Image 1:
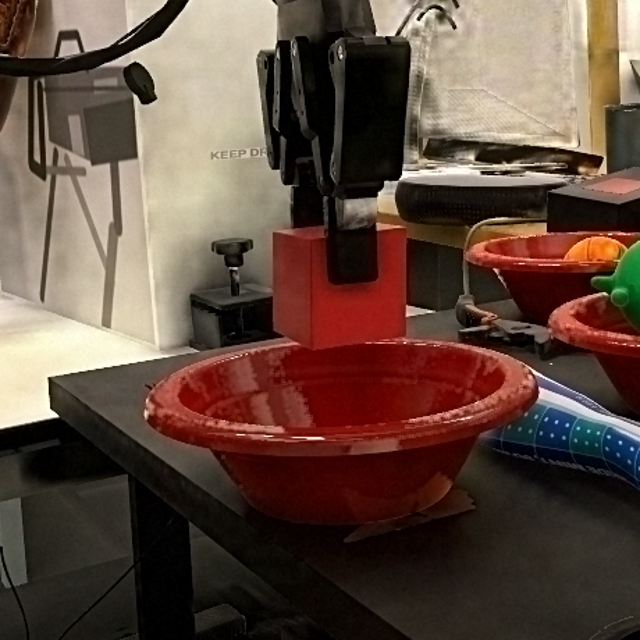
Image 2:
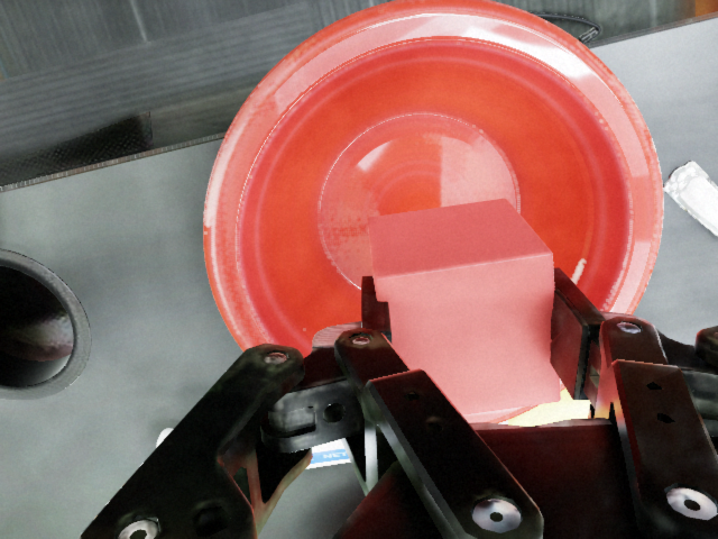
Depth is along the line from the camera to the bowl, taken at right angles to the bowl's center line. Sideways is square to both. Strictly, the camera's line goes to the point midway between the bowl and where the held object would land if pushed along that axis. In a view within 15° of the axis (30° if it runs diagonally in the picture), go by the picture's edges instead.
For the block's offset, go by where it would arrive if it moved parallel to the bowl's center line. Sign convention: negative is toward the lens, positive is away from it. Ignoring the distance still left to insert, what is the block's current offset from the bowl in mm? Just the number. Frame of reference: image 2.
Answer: -1

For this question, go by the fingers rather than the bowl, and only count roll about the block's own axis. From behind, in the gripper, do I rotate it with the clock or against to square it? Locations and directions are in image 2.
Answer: with

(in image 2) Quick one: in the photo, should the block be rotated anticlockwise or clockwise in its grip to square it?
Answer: It should be rotated clockwise in its grip.

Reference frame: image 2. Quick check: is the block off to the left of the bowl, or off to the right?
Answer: It's off to the right.
